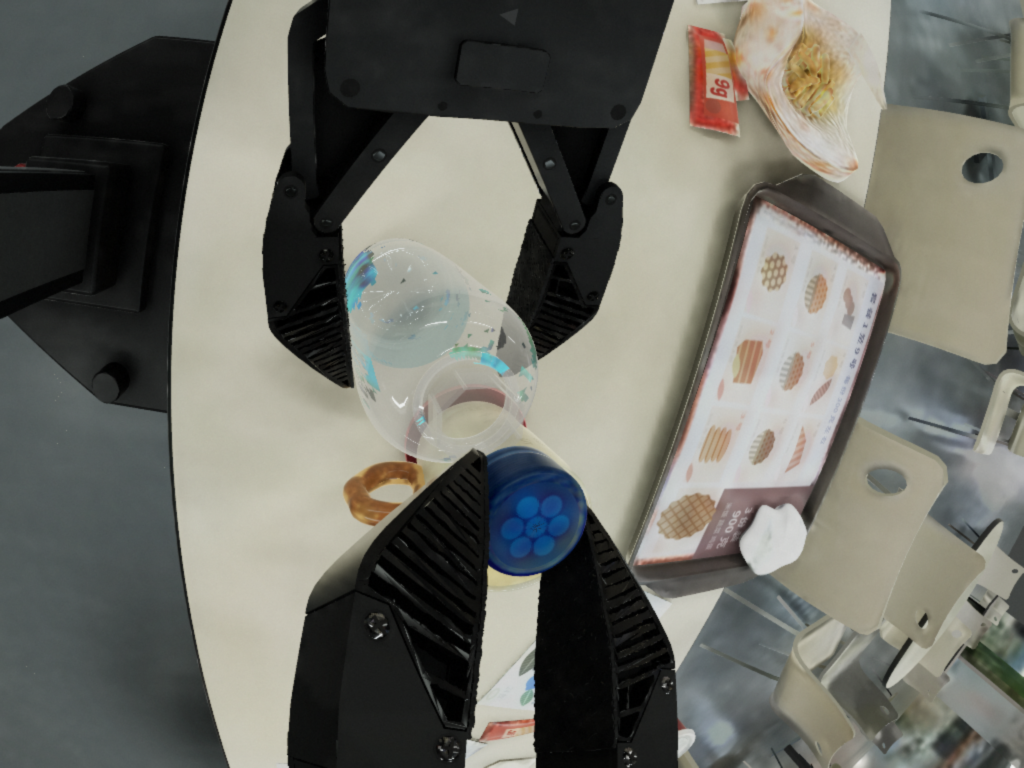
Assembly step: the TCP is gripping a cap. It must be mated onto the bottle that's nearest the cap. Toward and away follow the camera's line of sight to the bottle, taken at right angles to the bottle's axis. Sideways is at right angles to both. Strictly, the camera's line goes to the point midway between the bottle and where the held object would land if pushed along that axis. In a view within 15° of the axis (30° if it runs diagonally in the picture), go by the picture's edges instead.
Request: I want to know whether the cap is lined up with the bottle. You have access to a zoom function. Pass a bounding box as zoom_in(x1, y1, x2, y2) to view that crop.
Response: zoom_in(300, 320, 620, 640)
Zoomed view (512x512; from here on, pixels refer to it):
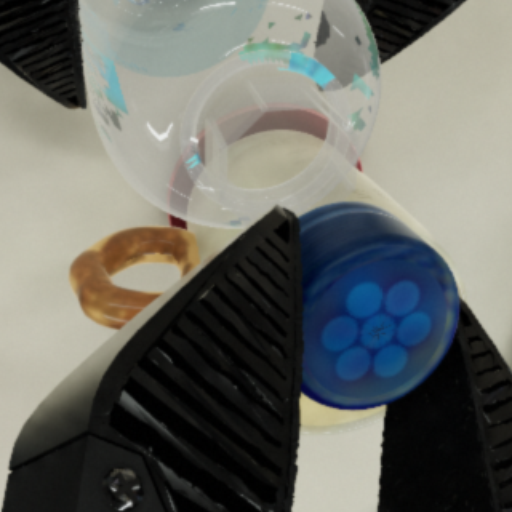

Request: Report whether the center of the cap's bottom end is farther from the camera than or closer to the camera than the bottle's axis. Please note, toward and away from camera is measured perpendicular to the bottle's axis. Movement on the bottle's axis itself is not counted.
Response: farther

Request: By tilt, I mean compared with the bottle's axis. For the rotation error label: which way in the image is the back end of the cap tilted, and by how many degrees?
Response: Right, 6.5°

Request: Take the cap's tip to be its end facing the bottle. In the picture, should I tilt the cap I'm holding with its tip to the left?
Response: No

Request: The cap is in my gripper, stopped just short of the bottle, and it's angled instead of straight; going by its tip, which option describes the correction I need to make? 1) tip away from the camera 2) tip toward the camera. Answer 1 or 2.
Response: 2
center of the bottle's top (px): [290, 169]
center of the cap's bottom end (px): [336, 287]
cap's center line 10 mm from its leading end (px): [360, 312]
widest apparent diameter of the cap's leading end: 183 px
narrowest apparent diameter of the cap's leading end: 152 px
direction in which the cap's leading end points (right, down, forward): [-0.38, -0.22, 0.90]
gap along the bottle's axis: 10 mm
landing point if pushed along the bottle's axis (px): [319, 258]
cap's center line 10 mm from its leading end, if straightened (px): [356, 320]
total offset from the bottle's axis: 19 mm
